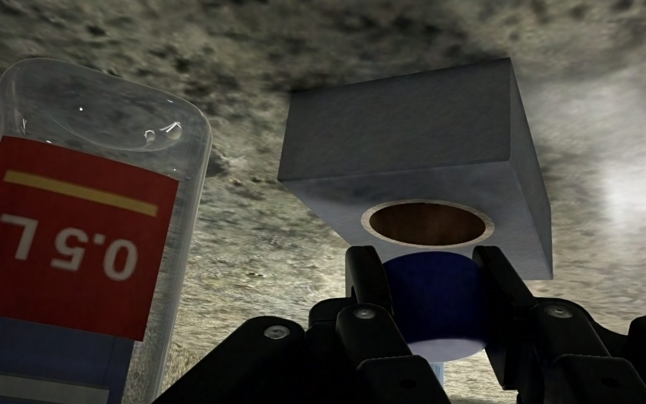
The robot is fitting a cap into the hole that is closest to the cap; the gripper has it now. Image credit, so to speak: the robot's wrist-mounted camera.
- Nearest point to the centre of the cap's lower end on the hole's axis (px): (423, 270)
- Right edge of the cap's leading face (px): (478, 266)
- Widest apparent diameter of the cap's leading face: 109 px
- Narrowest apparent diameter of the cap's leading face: 39 px
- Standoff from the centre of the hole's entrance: 13 mm

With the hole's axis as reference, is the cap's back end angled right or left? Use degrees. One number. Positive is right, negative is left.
+9.0

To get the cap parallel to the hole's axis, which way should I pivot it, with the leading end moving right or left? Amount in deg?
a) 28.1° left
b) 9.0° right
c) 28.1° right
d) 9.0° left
b

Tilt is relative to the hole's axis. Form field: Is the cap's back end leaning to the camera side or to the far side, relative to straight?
The back end leans 3.9° to the camera side.

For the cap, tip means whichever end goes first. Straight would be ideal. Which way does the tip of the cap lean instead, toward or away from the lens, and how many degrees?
Away from the lens, 3.9°
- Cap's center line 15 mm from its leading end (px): (429, 323)
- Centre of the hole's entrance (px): (426, 226)
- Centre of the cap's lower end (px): (423, 270)
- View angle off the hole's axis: 68.3°
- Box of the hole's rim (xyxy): [369, 202, 485, 245]
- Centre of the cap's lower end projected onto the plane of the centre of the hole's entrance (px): (426, 226)
